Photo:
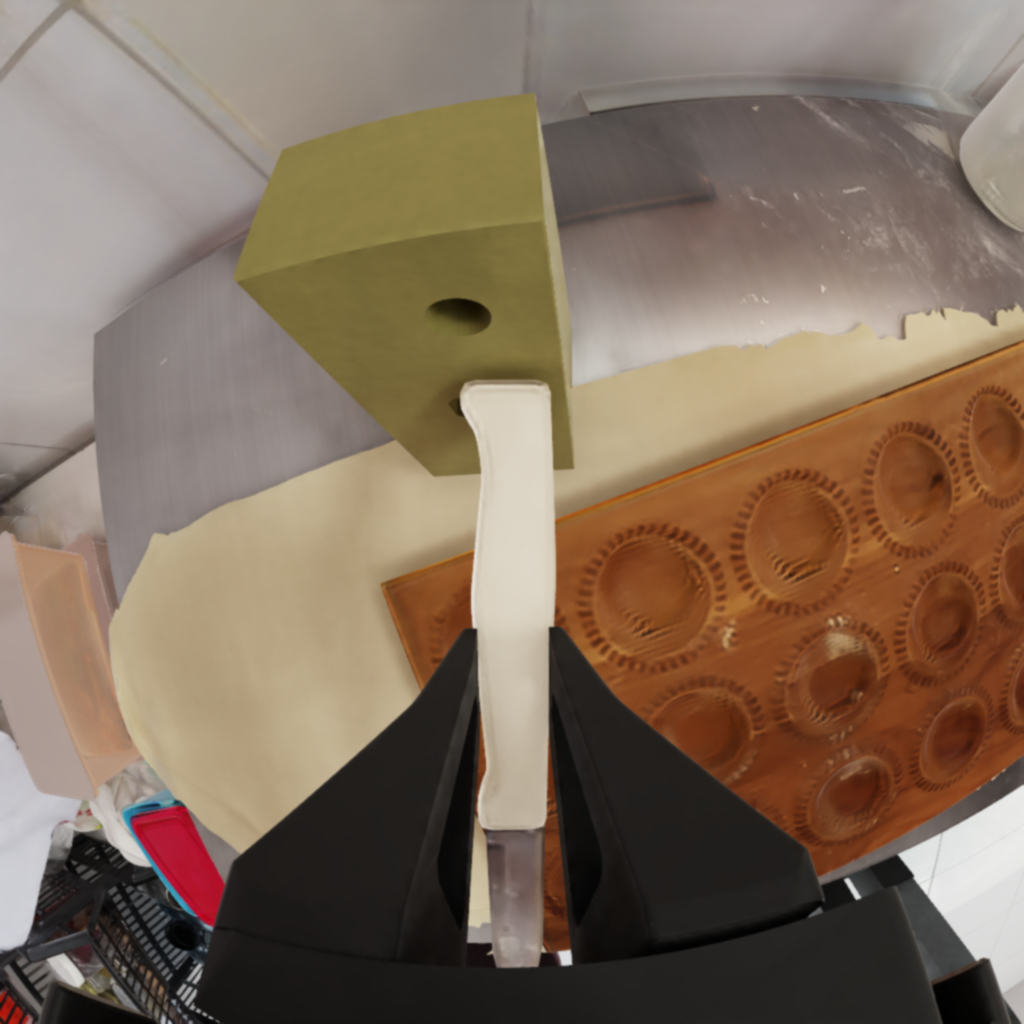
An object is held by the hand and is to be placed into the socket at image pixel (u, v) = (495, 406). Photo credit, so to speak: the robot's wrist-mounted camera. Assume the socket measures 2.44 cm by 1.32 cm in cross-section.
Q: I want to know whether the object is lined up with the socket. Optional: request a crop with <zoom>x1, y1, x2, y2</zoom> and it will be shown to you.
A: <zoom>220, 210, 790, 780</zoom>
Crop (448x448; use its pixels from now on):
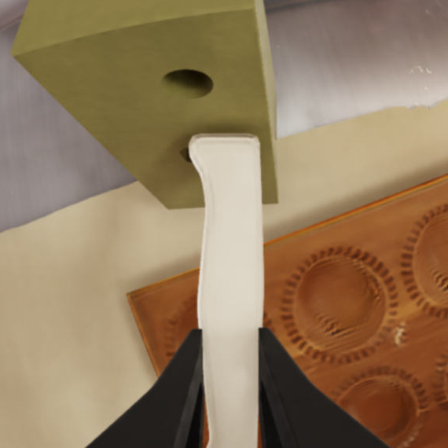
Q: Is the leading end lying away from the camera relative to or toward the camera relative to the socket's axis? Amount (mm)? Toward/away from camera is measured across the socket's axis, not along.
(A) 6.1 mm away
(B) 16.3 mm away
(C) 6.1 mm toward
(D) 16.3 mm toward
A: D
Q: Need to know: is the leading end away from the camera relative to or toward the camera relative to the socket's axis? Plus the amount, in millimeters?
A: 16.3 mm toward
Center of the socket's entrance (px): (216, 154)
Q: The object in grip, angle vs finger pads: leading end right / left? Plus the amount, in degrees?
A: 1° right
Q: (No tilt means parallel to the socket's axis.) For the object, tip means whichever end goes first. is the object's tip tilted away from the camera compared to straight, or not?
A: no
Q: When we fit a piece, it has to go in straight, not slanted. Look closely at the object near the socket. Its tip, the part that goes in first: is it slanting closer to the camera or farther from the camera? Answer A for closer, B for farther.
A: A
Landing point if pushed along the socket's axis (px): (225, 131)
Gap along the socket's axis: 1.8 mm
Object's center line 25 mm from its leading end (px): (225, 219)
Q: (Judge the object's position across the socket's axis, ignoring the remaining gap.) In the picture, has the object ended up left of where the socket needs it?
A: No
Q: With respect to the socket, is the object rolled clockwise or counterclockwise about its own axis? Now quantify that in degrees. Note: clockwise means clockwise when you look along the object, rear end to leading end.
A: 10° clockwise
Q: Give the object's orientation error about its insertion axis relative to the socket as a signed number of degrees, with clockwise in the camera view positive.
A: 10°
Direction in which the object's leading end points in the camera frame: [0.00, -1.00, 0.09]
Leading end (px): (225, 136)
